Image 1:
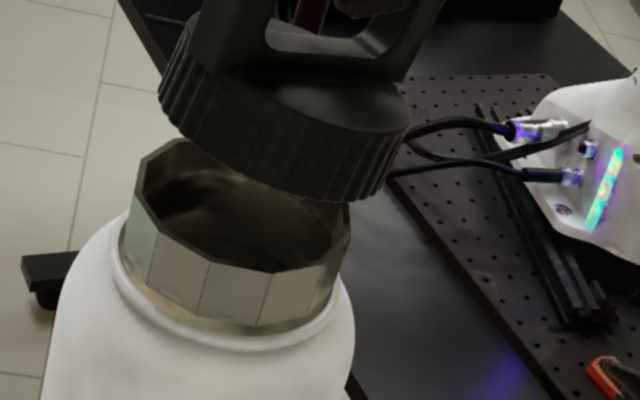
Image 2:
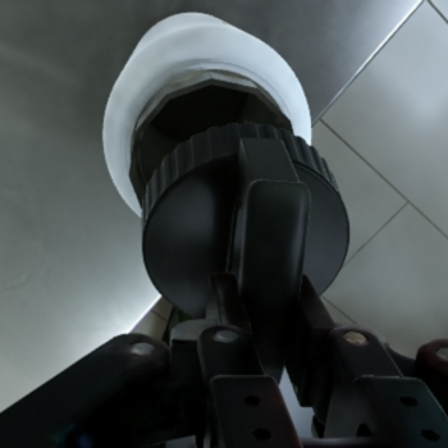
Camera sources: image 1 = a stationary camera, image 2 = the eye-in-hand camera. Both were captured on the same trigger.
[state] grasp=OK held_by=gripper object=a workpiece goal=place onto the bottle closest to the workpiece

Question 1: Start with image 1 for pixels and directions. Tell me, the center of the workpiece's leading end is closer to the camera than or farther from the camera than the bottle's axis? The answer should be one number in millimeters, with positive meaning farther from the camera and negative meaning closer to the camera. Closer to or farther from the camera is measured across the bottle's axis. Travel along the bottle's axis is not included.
14.8
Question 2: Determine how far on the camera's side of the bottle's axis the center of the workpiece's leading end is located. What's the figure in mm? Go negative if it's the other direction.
-14.8
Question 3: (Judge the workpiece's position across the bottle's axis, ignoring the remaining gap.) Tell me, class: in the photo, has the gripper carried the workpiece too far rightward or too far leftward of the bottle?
It has carried it too far rightward.
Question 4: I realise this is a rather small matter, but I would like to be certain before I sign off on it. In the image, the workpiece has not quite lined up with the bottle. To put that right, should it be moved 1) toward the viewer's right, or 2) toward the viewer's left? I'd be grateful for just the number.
2
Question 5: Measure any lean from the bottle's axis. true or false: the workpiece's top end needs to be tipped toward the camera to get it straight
true
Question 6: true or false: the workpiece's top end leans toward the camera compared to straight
false
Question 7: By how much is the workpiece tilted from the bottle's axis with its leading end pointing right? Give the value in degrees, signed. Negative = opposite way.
-7
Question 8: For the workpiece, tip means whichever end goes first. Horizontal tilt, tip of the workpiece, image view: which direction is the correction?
Right
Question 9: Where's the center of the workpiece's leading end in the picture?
(272, 134)
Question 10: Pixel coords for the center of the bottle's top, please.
(246, 198)
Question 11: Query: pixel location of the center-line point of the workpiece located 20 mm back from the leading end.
(300, 73)
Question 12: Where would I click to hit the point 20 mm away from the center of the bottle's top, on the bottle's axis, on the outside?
(263, 139)
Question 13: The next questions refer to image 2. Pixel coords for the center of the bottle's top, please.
(214, 170)
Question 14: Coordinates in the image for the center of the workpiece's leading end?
(239, 216)
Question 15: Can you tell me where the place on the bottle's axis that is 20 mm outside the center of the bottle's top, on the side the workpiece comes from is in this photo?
(219, 186)
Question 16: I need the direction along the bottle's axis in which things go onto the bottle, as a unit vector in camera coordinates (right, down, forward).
[-0.04, -0.47, 0.88]
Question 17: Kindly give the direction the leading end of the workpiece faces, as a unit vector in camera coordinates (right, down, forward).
[-0.04, -0.64, 0.76]
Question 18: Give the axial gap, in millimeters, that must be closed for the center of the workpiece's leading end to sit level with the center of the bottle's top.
13.3 mm
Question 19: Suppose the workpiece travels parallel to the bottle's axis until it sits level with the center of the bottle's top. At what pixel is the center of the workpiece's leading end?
(235, 204)
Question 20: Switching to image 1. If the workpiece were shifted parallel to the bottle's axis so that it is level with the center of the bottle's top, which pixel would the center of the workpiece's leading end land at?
(261, 172)
